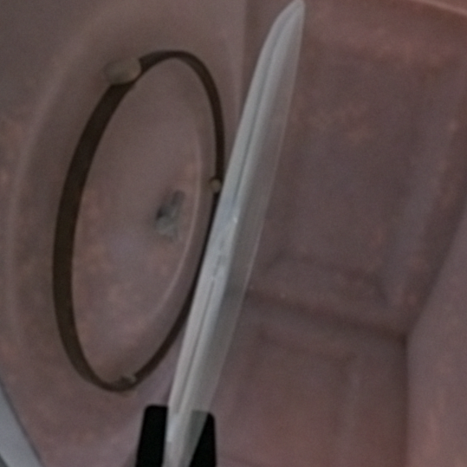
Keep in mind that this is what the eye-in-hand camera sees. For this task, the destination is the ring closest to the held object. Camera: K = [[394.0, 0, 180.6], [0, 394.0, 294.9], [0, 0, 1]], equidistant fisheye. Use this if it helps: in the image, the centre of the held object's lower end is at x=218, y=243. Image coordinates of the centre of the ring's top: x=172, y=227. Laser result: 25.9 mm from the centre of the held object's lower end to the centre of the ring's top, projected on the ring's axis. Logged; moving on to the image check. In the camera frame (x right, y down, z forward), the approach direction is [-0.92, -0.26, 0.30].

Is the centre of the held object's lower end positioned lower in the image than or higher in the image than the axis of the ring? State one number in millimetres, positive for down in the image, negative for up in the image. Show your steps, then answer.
Leading end at x=218, y=243, ring at x=172, y=227
Gap along the axis ≈ 25.9 mm
Pushed straight on, it lands at x=171, y=232
Its miss has a component of 5.6 px down in the image
Scale that way ≈ 1.9 px/mm
Offset = 5.6 / 1.9 = 2.9 mm
So: 2.9
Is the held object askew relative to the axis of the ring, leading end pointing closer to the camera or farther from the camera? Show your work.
If it were straight, the held object would be seen about 76° from end-on
It's seen about 89° from end-on
Its tail end leans 89 - 76 = 13° farther from the camera, so its leading end points closer to the camera
So: Closer
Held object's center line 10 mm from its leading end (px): x=237, y=248
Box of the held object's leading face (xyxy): [156, 27, 268, 456]
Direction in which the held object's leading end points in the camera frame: [-0.96, -0.26, 0.08]
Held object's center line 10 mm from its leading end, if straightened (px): x=237, y=248
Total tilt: 12 deg
